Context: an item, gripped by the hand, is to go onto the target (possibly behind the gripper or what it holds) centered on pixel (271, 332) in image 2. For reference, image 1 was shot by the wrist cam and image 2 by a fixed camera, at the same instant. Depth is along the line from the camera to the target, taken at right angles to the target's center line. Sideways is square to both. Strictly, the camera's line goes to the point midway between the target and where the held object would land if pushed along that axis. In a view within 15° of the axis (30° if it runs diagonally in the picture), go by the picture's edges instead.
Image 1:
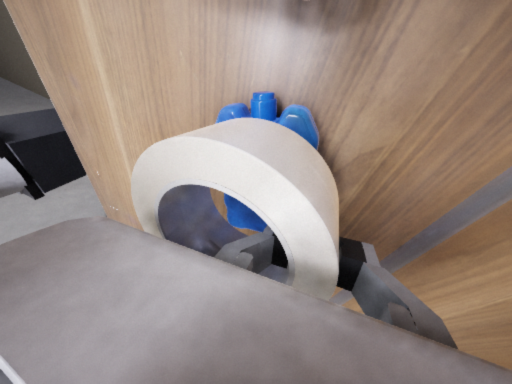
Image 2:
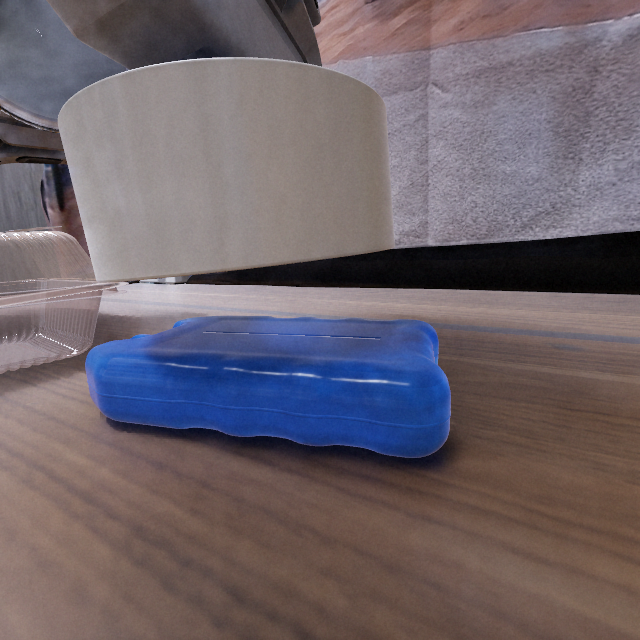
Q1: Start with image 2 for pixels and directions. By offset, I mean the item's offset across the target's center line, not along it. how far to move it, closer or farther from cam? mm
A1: closer, 8 mm
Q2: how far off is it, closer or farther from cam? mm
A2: farther, 8 mm
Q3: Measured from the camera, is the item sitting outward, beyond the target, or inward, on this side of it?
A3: Outward
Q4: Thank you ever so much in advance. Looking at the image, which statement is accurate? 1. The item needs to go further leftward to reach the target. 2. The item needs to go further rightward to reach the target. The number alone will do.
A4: 2
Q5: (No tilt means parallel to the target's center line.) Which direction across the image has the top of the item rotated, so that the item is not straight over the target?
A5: Left
